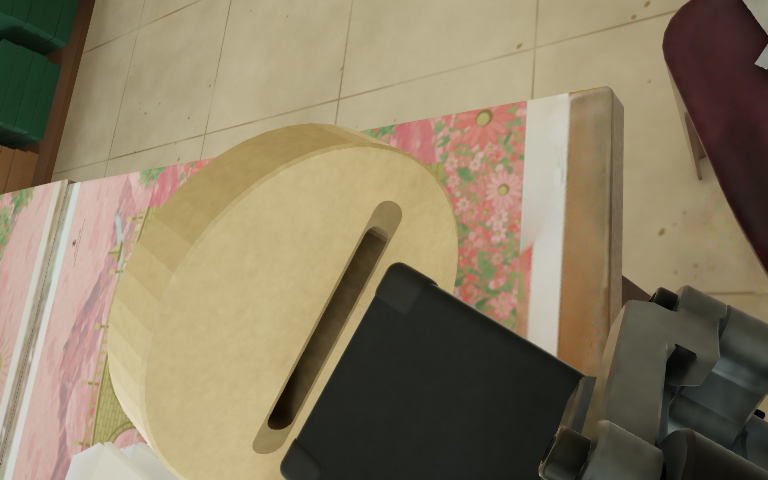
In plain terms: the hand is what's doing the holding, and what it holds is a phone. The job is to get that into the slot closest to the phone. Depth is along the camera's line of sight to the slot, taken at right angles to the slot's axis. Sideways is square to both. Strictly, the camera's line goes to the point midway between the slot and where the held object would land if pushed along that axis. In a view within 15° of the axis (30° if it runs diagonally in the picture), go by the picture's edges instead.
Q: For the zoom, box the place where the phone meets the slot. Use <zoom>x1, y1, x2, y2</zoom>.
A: <zoom>50, 30, 500, 480</zoom>
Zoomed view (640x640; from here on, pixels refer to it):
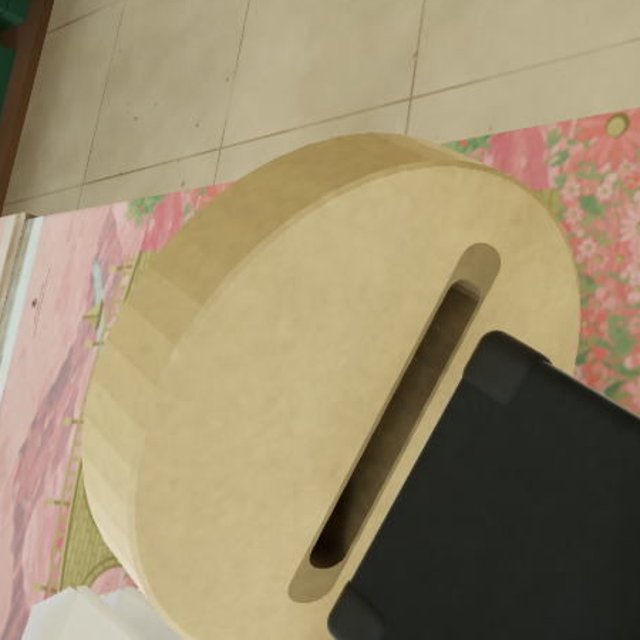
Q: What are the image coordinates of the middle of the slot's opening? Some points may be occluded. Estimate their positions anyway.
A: (395, 425)
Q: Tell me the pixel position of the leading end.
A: (410, 477)
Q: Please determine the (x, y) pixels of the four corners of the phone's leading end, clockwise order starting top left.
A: (481, 325), (500, 334), (342, 623), (318, 622)
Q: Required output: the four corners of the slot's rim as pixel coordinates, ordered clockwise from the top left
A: (456, 273), (486, 288), (338, 569), (302, 567)
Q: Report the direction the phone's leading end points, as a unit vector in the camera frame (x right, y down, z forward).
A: [-0.67, -0.38, 0.64]
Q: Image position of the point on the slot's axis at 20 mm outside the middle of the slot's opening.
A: (446, 464)
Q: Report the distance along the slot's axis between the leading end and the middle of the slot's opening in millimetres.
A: 19.7 mm
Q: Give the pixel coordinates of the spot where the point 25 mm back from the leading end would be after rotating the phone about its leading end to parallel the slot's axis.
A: (482, 535)
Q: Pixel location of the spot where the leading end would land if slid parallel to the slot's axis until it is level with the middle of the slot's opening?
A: (360, 436)
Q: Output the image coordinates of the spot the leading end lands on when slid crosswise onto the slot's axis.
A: (445, 464)
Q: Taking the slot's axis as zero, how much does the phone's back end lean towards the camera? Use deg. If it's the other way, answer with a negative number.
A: 0
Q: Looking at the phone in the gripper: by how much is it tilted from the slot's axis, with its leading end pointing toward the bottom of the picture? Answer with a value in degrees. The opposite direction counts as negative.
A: 0
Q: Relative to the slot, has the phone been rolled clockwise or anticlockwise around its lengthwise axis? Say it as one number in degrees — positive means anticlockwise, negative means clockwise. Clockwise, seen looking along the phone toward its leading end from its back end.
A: -1
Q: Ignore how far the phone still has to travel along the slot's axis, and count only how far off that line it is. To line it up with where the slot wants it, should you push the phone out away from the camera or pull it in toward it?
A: Push out
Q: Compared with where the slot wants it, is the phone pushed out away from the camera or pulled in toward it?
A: Pulled in
